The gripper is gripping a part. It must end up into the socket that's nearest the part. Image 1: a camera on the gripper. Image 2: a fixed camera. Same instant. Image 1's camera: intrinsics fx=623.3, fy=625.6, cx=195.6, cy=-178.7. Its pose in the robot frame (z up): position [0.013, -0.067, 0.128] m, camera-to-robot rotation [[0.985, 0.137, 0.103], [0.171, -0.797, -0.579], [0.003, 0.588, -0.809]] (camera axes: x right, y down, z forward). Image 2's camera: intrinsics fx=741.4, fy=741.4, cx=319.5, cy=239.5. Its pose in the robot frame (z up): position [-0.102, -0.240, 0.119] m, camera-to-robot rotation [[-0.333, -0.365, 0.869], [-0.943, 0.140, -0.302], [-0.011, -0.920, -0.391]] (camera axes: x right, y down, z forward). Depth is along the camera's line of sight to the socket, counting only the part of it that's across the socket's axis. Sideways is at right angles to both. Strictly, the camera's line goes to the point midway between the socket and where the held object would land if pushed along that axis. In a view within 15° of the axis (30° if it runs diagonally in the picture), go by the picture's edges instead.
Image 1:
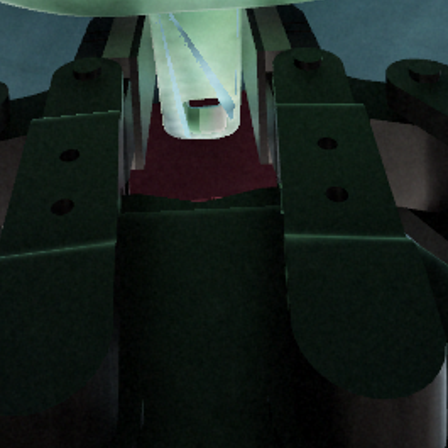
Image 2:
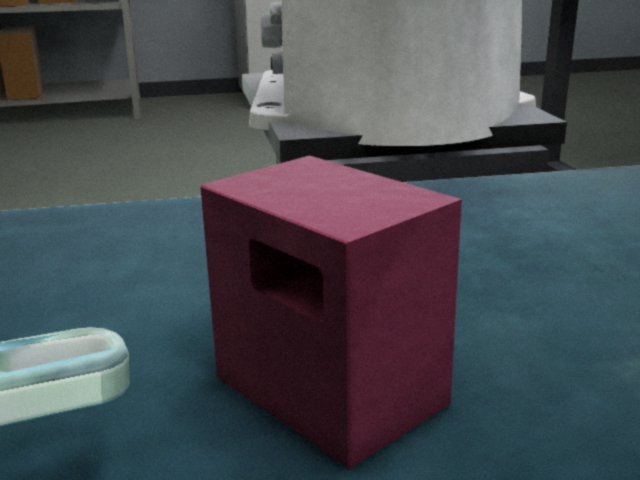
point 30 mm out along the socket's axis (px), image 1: (163,180)
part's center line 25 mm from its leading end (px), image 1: (201,86)
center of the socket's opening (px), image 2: (284,279)
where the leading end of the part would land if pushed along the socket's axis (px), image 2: (252,304)
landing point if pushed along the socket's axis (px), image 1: (226,180)
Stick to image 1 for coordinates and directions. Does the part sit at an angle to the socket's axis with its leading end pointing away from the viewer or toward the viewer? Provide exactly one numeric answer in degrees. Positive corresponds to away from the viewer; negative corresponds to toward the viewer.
11
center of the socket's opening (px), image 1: (187,224)
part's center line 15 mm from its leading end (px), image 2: (56,370)
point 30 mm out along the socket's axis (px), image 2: (174,322)
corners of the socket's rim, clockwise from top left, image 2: (248,236), (322,269), (323,324), (251,287)
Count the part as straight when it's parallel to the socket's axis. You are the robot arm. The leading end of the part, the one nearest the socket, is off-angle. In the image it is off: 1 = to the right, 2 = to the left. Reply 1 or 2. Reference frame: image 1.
2
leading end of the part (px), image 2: (126,356)
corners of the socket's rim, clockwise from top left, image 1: (147,205), (227,195), (230,244), (145,253)
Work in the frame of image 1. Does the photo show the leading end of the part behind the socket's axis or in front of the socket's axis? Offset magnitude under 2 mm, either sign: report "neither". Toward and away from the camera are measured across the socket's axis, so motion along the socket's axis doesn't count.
behind
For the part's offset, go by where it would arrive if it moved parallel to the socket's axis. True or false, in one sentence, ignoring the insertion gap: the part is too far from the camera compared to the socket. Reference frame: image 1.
True, it is too far from the camera.
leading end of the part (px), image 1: (203,125)
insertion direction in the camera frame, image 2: [0.74, -0.27, 0.62]
